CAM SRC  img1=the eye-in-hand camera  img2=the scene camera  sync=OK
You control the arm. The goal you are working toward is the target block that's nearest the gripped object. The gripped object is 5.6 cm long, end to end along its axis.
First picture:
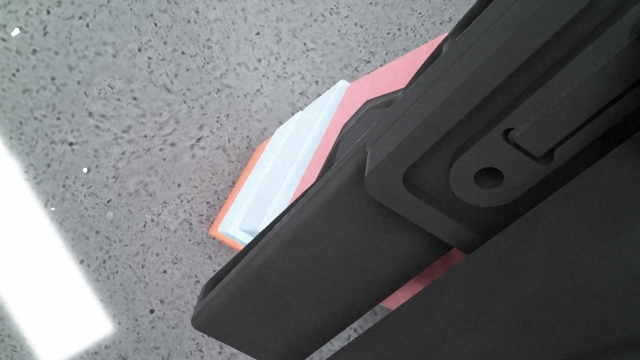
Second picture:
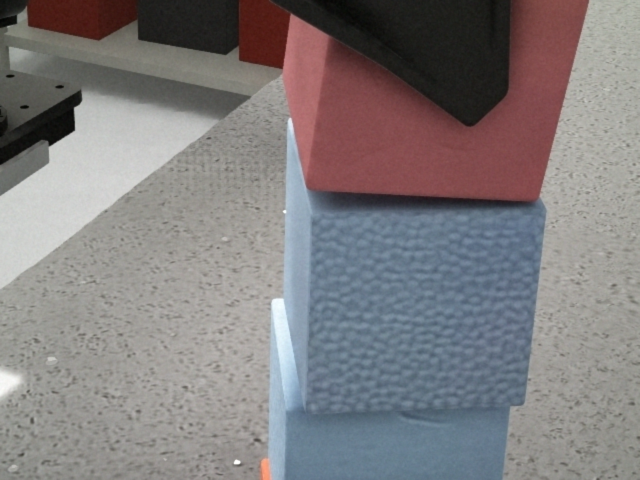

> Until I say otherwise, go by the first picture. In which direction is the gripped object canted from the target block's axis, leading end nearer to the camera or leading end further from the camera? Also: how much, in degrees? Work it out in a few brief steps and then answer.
Leading end at (382, 203)
10 mm back along its center line: (398, 202)
If it were straight, that would be at (393, 203)
The difference has a component of 4.8 px further from the camera
At about 3.22 px/mm, that's 4.8 / 3.22 = 1.5 mm
Its rear end leans asin(1.5 / 10) = 9° that way, so its leading end points nearer to the camera
=> 9 deg nearer
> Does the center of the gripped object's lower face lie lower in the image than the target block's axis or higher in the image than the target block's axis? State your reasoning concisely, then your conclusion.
Leading end at (382, 203), target block at (376, 197)
Gap along the axis ≈ 6.1 mm
Pushed straight on, it lands at (376, 204)
Its miss has a component of 7.2 px toward the bottom of the picture
Scale that way ≈ 3.15 px/mm
Offset = 7.2 / 3.15 = 2.3 mm
=> Lower
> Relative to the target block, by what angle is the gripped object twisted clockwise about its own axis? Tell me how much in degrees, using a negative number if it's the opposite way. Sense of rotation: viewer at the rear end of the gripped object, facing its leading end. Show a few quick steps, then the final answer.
Across its leading end, its midline runs from (345, 284) to (418, 128)
Matched to the target block, that would run from (343, 284) to (419, 128)
So it's rolled about 1° anticlockwise
=> -1
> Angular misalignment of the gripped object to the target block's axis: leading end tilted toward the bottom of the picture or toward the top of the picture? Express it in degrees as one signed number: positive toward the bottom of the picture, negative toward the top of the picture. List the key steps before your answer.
Leading end at (382, 203)
10 mm back along its center line: (398, 202)
If it were straight, that would be at (393, 203)
The difference has a component of 0.4 px toward the top of the picture
At about 3.41 px/mm, that's 0.4 / 3.41 = 0.1 mm
Its rear end leans asin(0.1 / 10) = 1° that way, so its leading end points toward the bottom of the picture
=> 1
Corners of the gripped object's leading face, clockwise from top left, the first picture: (348, 82), (482, 170), (416, 324), (267, 242)
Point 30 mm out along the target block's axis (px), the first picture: (411, 193)
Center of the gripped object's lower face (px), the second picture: (404, 137)
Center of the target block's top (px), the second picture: (410, 158)
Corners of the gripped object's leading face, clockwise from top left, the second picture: (281, 77), (489, 90), (539, 204), (305, 192)
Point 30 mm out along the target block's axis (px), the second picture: (417, 43)
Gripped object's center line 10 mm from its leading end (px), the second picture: (411, 101)
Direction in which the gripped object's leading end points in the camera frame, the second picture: [-0.14, 0.83, 0.55]
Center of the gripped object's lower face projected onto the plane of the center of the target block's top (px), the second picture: (402, 160)
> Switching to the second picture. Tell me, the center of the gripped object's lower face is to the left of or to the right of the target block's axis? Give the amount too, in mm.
1.8 mm left
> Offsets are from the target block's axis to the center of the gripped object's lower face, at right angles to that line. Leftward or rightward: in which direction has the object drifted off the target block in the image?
Leftward
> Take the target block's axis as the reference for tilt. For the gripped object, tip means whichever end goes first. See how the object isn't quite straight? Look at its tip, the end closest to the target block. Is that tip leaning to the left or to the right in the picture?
Left
